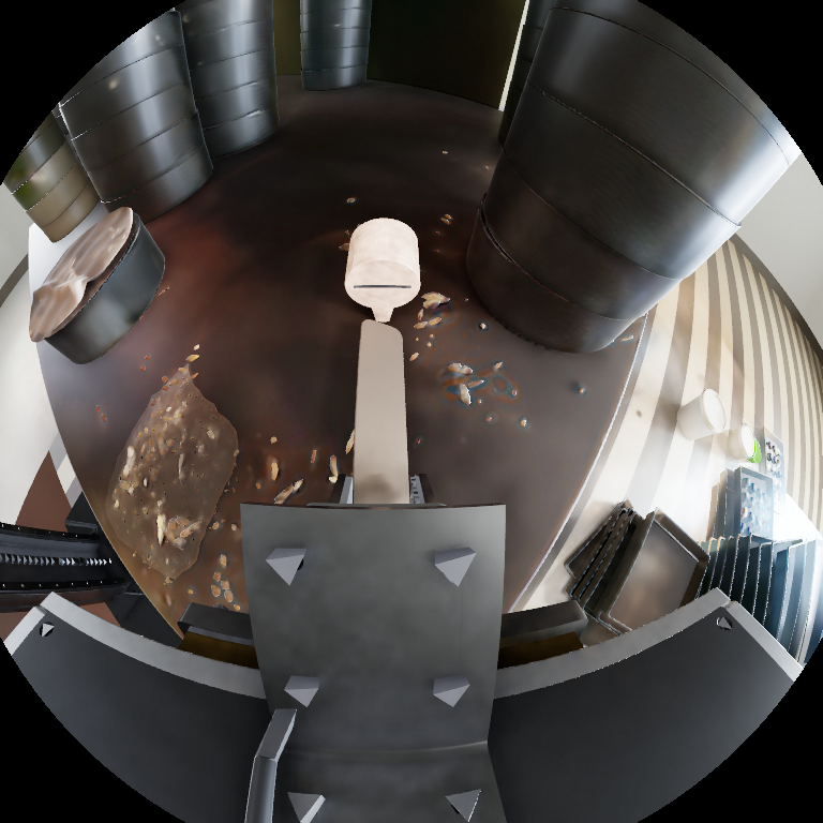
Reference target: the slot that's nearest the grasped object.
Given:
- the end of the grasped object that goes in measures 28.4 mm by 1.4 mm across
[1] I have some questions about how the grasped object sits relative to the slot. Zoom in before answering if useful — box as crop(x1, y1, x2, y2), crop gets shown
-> crop(270, 260, 500, 490)
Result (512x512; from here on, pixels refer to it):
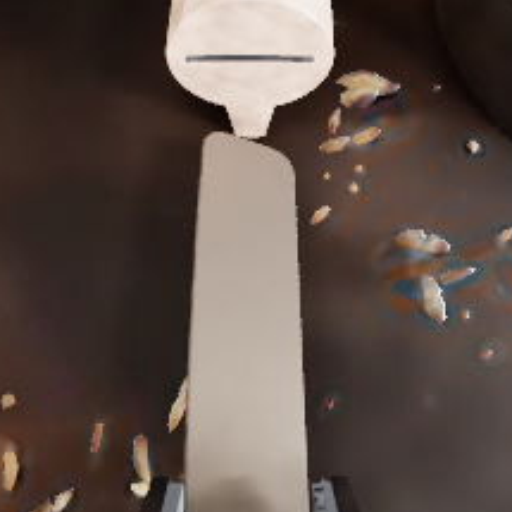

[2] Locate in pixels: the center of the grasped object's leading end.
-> (249, 141)

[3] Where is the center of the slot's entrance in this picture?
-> (249, 58)

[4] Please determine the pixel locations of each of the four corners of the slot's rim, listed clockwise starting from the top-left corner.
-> (196, 55), (303, 56), (303, 61), (196, 61)

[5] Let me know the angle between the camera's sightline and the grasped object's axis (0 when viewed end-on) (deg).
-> 48°

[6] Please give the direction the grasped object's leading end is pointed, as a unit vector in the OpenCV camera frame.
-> [-0.04, -0.89, 0.45]

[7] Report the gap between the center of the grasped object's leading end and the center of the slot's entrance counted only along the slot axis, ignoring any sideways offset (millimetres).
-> 15.7 mm

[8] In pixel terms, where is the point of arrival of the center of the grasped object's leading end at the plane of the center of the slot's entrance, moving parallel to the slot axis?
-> (250, 98)

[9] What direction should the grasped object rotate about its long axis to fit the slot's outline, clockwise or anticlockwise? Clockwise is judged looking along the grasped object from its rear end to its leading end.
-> Anticlockwise

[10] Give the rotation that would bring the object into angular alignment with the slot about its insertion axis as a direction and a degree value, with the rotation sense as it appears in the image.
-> anticlockwise 27 deg

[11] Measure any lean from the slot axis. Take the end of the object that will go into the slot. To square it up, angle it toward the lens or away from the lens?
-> Toward the lens

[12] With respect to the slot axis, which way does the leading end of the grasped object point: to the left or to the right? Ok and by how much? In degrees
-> 0°

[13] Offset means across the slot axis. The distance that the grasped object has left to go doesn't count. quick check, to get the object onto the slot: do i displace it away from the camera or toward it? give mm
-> toward the camera, 17.9 mm

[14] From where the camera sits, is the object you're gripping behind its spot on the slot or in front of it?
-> Behind
